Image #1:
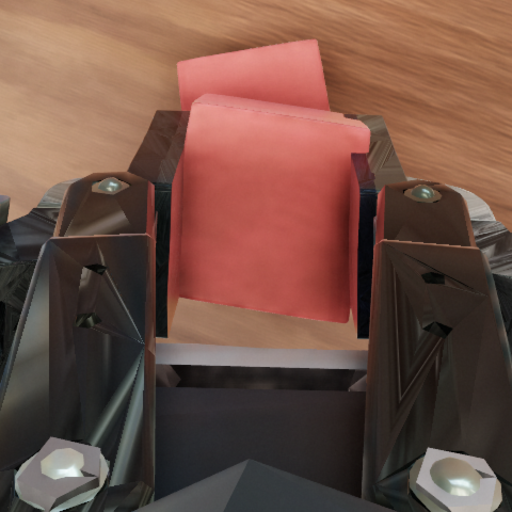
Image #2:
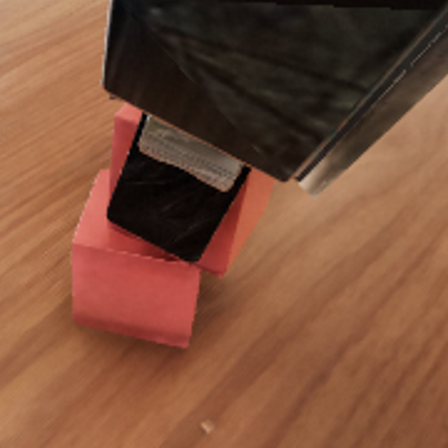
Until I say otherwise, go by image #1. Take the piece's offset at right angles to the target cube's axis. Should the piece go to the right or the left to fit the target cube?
It should go to the left.
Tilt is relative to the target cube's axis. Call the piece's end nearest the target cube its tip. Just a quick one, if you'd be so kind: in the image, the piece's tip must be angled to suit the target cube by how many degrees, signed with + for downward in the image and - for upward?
+2°
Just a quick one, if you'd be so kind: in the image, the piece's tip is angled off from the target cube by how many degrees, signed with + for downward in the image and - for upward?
-2°
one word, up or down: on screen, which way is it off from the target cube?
down
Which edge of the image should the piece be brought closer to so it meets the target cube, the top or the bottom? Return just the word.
top
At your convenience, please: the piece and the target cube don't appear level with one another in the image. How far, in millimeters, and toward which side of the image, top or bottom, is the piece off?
Toward the bottom, 9.6 mm
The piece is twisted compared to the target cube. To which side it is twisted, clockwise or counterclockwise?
Clockwise
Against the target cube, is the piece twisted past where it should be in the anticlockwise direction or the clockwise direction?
clockwise
